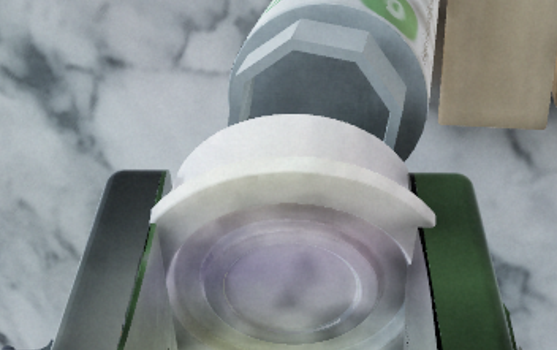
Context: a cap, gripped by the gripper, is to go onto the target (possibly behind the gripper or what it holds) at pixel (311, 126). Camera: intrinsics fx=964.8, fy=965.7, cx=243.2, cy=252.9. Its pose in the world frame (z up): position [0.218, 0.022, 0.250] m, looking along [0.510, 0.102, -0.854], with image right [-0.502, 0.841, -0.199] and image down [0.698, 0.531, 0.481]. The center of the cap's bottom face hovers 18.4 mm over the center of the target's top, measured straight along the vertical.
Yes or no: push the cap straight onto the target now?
No. Tilt the cap's rear end 12° left and 14° to the near side, pivoting on its leading end. Shift the cap 1 mm left and 3 mm to the near side. Then slide it straight on.

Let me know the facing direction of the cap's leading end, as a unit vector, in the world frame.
[-0.18, -0.26, -0.95]

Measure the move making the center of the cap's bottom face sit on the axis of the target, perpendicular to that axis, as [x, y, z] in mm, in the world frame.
[-2.3, -2.1, 0.0]

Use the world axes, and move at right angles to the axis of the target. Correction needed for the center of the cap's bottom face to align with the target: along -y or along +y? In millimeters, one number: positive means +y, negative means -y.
-2

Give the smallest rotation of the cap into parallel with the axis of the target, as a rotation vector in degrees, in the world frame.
[15, -10, 0]
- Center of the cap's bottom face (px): (293, 209)
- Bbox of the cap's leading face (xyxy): [170, 110, 417, 292]
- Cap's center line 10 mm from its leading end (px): (291, 273)
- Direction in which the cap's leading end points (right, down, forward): [0.06, -0.72, 0.69]
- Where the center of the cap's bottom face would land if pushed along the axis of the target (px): (315, 148)
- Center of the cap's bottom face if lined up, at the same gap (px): (288, 185)
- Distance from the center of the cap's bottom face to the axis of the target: 3 mm
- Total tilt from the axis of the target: 19°
